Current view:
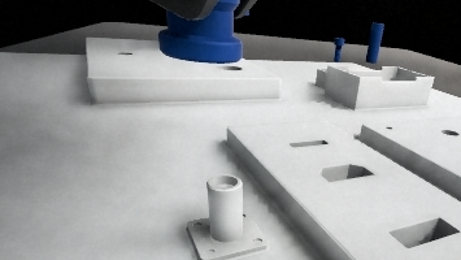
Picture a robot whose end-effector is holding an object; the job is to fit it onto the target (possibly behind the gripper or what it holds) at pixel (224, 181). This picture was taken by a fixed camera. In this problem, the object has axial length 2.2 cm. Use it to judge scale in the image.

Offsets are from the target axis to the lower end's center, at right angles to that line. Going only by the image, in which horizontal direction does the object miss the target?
Leftward
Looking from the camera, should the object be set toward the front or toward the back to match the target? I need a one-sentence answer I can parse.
It should be set toward the back.
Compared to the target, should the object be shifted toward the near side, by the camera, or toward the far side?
Toward the far side, 2.1 mm.
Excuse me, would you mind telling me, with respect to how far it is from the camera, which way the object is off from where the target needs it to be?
Too near the camera
